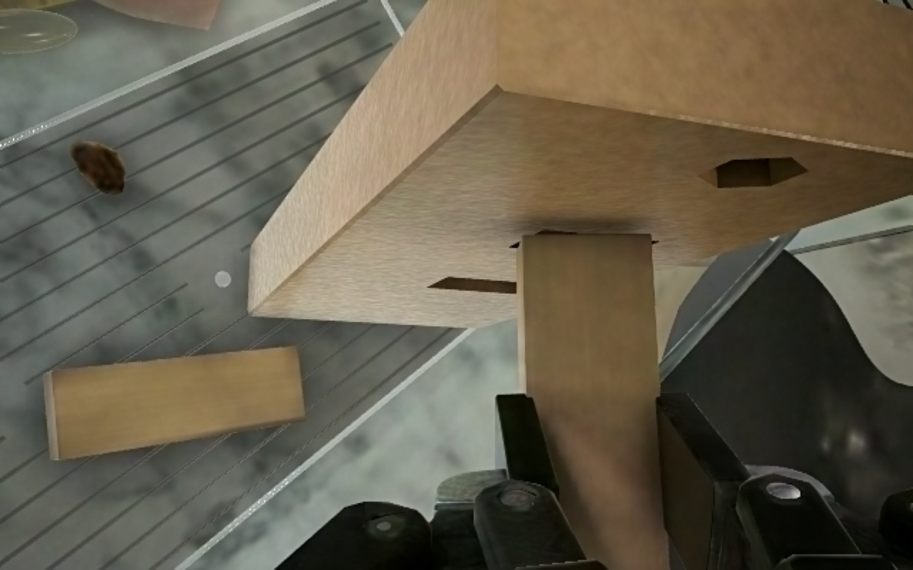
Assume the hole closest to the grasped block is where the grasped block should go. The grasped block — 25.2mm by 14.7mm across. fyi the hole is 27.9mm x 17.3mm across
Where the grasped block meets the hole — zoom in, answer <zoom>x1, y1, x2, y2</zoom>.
<zoom>370, 30, 910, 570</zoom>
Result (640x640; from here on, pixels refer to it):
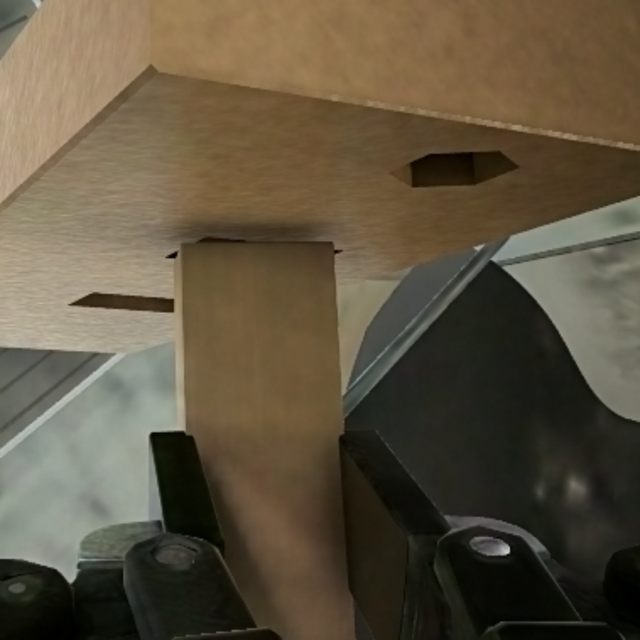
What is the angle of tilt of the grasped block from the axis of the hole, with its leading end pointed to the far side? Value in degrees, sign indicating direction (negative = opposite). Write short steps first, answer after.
If it were straight, the grasped block would be seen about 77° from end-on
It's seen about 76° from end-on
Its rear end leans 77 - 76 = 1° to the near side, so its leading end points to the far side
=> +1
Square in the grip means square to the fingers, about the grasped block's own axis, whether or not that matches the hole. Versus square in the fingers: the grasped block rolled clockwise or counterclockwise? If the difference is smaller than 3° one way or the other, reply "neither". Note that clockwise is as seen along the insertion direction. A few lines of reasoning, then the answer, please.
Across its leading end, its midline runs from (176, 252) to (324, 251)
Square in the fingers, that would run from (176, 252) to (323, 252)
So it's rolled about 1° counterclockwise
=> neither
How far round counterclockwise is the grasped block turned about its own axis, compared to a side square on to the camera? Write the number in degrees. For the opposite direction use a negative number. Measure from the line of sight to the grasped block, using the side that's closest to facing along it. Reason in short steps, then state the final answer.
Across its leading end, its midline runs from (176, 252) to (324, 251)
Square to the camera, that would run from (176, 255) to (325, 248)
So it's rolled about 10° clockwise
=> -10
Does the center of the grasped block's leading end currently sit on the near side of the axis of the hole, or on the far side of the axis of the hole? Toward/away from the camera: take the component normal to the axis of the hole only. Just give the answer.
near side
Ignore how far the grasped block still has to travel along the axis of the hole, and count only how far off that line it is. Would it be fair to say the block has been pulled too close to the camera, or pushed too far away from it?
pulled
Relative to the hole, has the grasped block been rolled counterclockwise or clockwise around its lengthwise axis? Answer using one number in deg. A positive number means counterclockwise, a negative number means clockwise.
+20
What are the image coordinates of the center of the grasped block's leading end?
(250, 252)
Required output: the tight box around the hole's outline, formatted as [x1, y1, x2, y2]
[163, 236, 344, 269]
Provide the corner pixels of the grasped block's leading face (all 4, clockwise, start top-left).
(181, 241), (334, 241), (314, 261), (173, 262)
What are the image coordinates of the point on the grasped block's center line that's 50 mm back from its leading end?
(262, 553)
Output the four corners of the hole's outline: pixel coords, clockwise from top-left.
(163, 257), (206, 236), (344, 250), (293, 269)
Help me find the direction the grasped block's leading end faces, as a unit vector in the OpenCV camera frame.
[-0.01, -0.98, 0.19]
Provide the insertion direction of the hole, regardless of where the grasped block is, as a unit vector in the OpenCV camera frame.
[0.00, -0.98, 0.18]
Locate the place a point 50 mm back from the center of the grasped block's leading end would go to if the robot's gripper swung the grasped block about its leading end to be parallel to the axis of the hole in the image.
(258, 553)
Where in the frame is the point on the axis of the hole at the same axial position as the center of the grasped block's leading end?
(253, 268)
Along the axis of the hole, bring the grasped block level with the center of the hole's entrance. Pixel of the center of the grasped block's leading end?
(250, 237)
